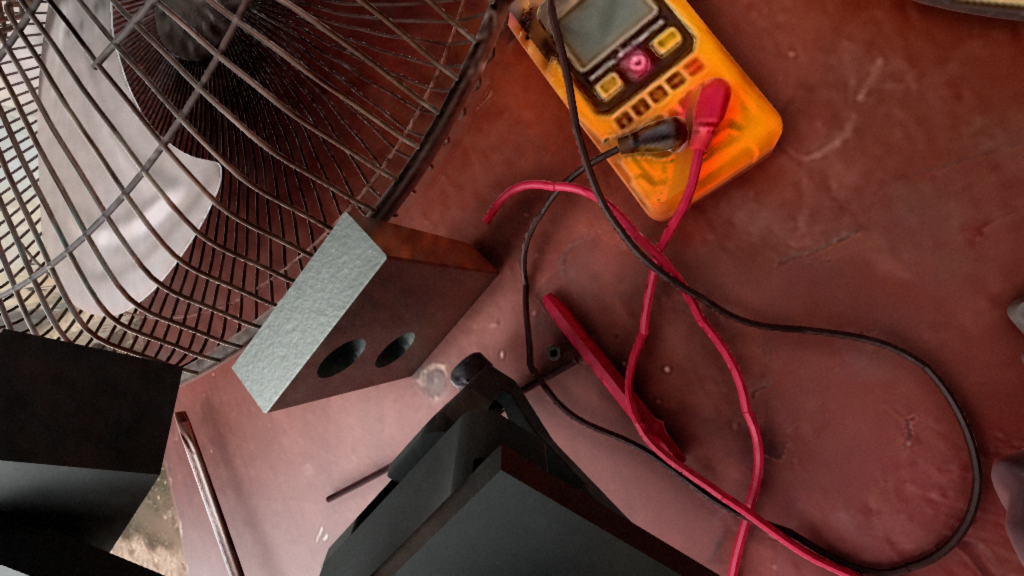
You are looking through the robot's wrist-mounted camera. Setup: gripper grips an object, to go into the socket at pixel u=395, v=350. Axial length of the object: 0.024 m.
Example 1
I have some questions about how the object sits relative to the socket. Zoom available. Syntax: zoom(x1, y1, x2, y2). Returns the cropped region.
zoom(320, 260, 530, 470)
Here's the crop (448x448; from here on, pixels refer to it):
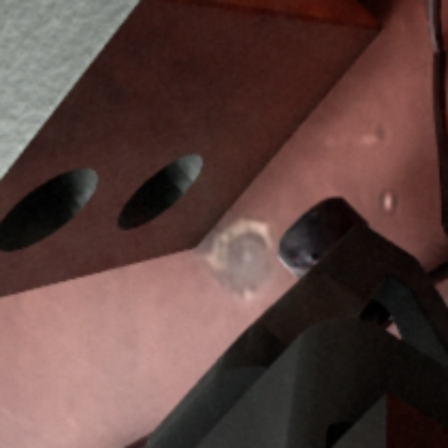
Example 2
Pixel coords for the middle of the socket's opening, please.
(160, 192)
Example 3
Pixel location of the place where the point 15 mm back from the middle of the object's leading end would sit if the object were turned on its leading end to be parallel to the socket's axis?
(358, 281)
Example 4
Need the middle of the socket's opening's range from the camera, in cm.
19.5 cm
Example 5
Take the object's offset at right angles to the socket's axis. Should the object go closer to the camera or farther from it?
Closer
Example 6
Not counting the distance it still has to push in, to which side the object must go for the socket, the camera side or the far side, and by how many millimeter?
To the camera side, 10.3 mm.
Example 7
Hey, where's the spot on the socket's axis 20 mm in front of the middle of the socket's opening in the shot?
(230, 273)
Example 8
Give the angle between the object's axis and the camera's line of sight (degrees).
76
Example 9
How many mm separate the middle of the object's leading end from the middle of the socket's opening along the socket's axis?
19.6 mm
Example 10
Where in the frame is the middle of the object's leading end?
(305, 222)
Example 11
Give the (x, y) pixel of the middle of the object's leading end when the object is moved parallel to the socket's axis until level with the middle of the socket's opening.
(239, 149)
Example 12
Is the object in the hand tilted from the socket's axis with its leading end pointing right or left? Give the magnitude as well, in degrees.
0°
